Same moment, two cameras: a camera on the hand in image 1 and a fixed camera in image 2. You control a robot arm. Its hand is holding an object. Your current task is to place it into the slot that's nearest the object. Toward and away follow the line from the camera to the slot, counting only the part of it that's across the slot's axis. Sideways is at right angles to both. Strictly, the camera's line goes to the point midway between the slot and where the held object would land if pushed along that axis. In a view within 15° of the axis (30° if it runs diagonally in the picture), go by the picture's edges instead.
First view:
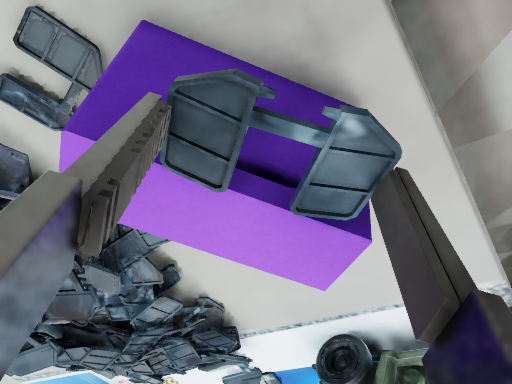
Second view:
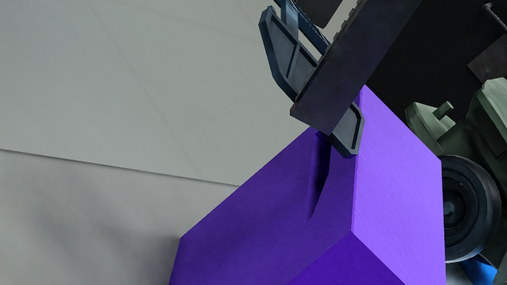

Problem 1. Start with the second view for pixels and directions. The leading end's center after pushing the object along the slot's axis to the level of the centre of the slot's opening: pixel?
(372, 124)
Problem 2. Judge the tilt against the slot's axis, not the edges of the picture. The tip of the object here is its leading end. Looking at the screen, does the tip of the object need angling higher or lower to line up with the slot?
Higher
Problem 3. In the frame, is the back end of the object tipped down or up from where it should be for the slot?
up
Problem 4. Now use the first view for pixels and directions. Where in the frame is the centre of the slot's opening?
(261, 168)
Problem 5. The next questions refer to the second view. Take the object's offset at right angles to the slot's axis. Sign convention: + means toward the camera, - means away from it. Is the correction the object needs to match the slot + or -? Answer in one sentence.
The correction is -.
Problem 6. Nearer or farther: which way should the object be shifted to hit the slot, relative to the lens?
Farther
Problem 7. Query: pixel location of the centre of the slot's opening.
(319, 167)
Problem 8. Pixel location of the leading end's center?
(354, 107)
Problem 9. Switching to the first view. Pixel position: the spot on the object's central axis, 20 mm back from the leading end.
(275, 154)
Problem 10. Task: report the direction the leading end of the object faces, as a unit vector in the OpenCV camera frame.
[-0.25, 0.60, 0.76]
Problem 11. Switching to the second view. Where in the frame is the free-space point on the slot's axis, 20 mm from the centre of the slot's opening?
(272, 121)
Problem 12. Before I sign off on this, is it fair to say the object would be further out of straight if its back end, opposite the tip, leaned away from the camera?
No
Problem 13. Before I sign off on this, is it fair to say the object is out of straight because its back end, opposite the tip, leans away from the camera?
No
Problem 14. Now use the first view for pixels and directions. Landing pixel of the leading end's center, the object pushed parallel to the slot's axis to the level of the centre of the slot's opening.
(249, 210)
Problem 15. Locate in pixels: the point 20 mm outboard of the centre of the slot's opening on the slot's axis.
(283, 128)
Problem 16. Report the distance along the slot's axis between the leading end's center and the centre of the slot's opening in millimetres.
7.5 mm
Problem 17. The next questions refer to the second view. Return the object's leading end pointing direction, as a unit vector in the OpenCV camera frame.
[0.64, 0.69, 0.34]
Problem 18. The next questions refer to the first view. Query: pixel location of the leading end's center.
(257, 196)
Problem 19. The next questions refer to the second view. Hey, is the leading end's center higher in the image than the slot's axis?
yes
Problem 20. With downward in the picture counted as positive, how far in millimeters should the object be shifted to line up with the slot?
+20.0 mm
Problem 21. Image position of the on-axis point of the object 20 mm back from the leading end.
(311, 58)
